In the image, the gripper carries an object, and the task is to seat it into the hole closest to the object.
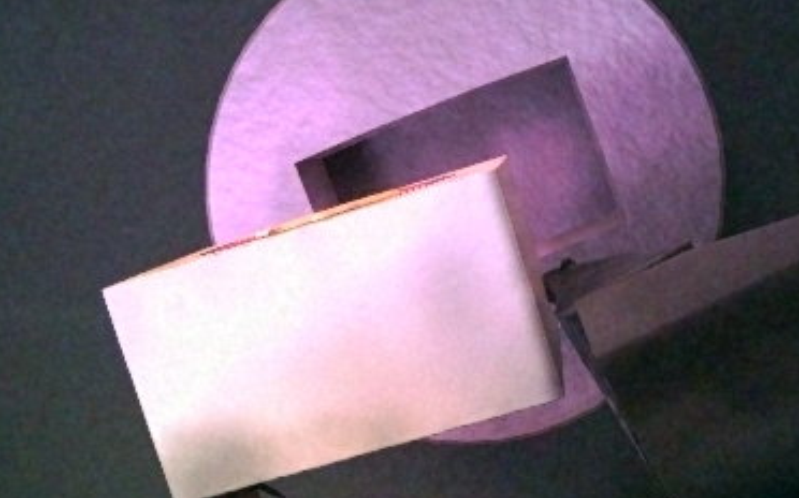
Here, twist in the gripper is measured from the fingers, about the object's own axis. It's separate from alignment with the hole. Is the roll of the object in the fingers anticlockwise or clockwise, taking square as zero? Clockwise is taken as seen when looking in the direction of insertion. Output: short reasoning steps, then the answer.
Across its leading end, its midline runs from [354, 202] to [407, 371]
Square in the fingers, that would run from [342, 207] to [420, 366]
So it's rolled about 8° clockwise
Answer: Clockwise

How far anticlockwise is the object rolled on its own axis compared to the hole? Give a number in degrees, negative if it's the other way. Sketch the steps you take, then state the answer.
Across its leading end, its midline runs from [354, 202] to [407, 371]
Matched to the hole, that would run from [348, 204] to [413, 369]
So it's rolled about 4° clockwise
Answer: -4

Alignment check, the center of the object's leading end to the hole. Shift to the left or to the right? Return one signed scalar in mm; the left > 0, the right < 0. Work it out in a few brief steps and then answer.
Leading end at [381, 287], hole at [459, 191]
Gap along the axis ≈ 30.3 mm
Pushed straight in, it lands at [408, 258]
Its miss has a component of 50.5 px to the left
Scale that way ≈ 6.92 px/mm
Offset = 50.5 / 6.92 = 7.3 mm
Answer: -7.3

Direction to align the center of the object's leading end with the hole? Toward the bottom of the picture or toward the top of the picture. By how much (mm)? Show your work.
Leading end at [381, 287], hole at [459, 191]
Gap along the axis ≈ 30.3 mm
Pushed straight in, it lands at [408, 258]
Its miss has a component of 67.4 px toward the bottom of the picture
Scale that way ≈ 6.92 px/mm
Offset = 67.4 / 6.92 = 9.7 mm
Answer: Up, 9.7 mm

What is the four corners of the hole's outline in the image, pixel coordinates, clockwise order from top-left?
[292, 160], [565, 52], [629, 224], [357, 324]

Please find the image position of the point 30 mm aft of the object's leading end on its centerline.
[340, 330]

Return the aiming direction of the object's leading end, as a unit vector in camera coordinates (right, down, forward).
[0.11, -0.14, 0.98]

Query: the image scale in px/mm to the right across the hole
7.0

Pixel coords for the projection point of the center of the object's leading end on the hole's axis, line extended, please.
[442, 207]
